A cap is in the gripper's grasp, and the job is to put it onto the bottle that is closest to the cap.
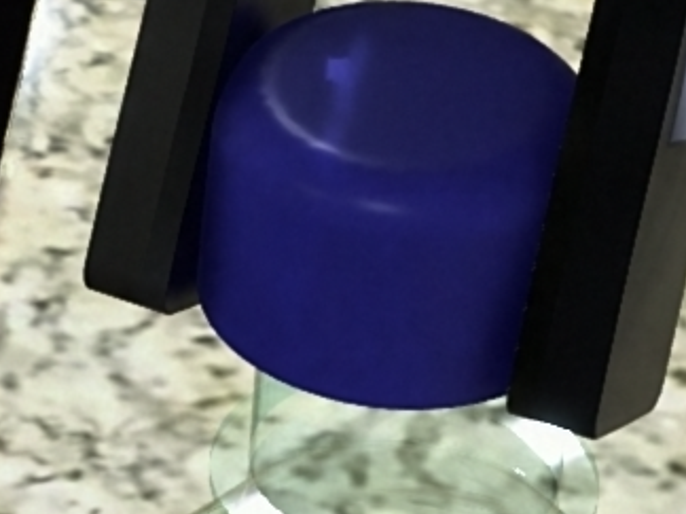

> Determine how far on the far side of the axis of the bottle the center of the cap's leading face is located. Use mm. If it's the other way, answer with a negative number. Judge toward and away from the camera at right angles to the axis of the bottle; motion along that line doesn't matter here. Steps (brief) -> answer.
Bottom at [393, 295], bottle at [417, 331]
Gap along the axis ≈ 4.3 mm
Pushed straight on, it lands at [389, 340]
Its miss has a component of 10.7 px towards the camera
Scale that way ≈ 7.17 px/mm
Offset = 10.7 / 7.17 = 1.5 mm
So: -1.5
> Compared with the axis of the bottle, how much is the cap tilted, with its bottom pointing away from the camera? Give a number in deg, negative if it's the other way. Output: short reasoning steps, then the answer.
If it were straight, the cap would be seen about 55° from end-on
It's seen about 54° from end-on
Its rear end leans 55 - 54 = 1° towards the camera, so its bottom points away from the camera
So: 1
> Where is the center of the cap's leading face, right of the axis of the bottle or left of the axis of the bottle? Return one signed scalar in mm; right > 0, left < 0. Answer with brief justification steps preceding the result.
Bottom at [393, 295], bottle at [417, 331]
Gap along the axis ≈ 4.3 mm
Pushed straight on, it lands at [389, 340]
Its miss has a component of 27.5 px left
Scale that way ≈ 12.55 px/mm
Offset = 27.5 / 12.55 = 2.2 mm
So: -2.2
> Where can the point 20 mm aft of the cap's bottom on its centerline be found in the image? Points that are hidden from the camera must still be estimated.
[412, 87]
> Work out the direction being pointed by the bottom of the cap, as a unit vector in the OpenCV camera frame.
[-0.08, 0.82, 0.57]
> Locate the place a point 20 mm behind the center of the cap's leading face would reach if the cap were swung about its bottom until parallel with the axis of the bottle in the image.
[411, 84]
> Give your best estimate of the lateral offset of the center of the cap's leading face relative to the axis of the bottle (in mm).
2.6 mm
